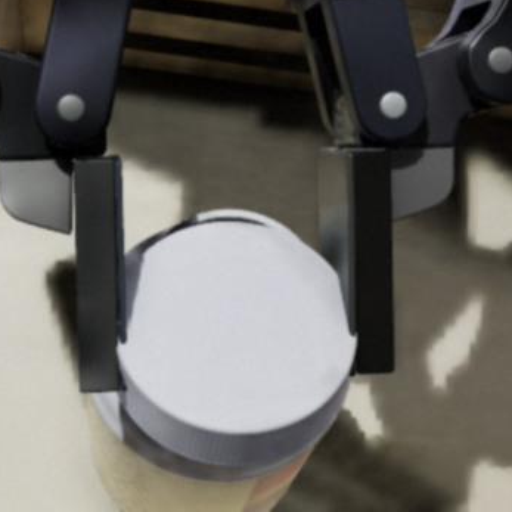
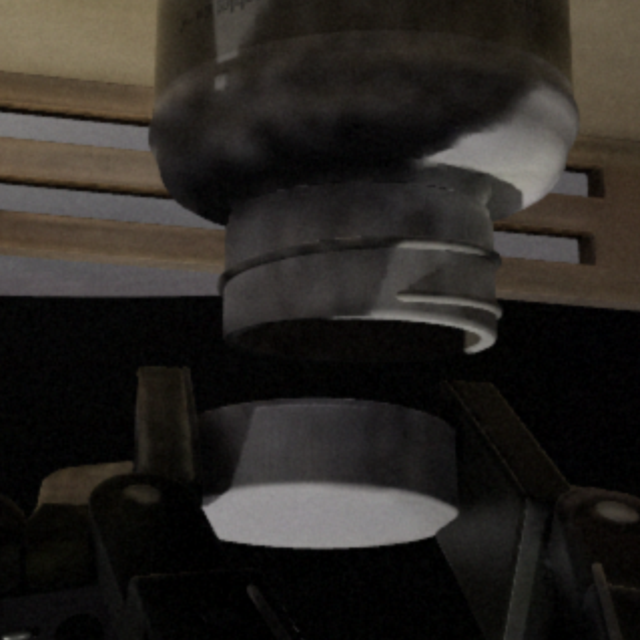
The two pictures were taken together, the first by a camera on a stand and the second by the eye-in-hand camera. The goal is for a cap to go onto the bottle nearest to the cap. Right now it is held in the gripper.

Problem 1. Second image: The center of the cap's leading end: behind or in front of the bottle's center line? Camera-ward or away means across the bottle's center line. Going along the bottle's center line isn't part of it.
behind
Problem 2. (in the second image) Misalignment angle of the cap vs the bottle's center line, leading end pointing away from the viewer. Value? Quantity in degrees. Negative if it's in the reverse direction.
+10
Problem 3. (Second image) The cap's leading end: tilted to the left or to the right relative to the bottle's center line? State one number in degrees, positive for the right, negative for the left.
-2
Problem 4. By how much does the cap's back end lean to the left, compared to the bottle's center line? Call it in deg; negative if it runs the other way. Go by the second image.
-2
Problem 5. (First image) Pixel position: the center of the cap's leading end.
(230, 354)
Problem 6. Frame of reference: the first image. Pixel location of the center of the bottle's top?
(233, 291)
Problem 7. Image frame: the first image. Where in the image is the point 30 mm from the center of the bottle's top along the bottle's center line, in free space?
(253, 219)
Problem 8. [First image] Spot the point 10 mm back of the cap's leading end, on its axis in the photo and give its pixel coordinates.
(235, 322)
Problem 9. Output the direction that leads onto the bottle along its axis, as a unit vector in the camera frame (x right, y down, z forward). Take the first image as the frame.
[-0.11, 0.50, 0.86]
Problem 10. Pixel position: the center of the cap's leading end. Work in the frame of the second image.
(310, 441)
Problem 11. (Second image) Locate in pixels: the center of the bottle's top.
(356, 342)
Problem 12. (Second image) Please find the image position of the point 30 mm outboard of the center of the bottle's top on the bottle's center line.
(358, 578)
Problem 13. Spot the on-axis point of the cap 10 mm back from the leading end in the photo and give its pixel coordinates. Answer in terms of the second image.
(312, 511)
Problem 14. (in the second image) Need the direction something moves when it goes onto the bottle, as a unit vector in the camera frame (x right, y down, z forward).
[0.05, -0.98, 0.22]
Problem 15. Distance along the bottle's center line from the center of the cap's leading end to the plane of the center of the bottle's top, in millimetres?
11.6 mm
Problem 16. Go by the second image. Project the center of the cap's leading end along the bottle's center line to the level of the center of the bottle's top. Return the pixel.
(310, 360)
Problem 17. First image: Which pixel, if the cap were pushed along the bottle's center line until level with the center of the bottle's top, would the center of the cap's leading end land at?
(223, 376)
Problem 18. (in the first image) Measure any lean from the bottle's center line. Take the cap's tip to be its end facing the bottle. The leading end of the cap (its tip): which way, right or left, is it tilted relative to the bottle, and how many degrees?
Right, 4°
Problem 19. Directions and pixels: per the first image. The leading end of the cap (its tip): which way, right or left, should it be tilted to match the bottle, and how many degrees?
Left, 4°
